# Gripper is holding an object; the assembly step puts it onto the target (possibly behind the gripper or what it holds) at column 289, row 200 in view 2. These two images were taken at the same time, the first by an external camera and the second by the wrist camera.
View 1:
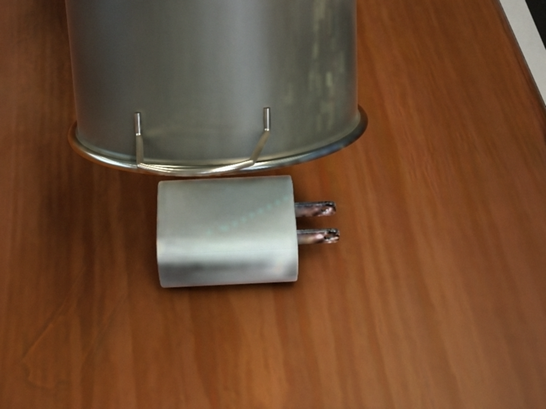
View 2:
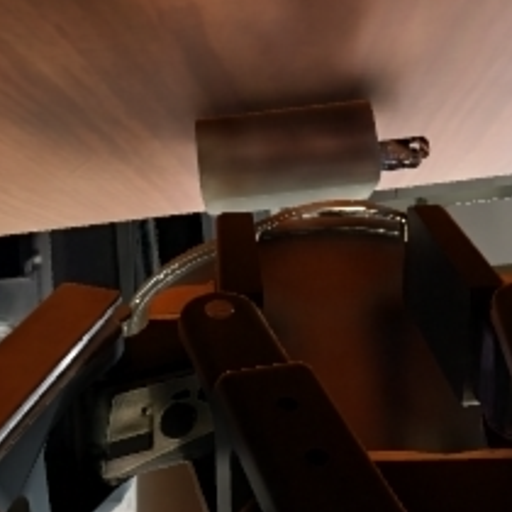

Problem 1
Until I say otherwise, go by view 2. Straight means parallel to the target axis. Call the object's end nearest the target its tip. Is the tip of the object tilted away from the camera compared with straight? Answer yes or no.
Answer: yes

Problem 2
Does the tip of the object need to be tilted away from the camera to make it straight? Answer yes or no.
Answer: no

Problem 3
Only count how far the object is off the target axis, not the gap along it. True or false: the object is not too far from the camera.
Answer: True

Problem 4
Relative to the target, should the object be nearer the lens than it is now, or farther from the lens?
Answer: Farther
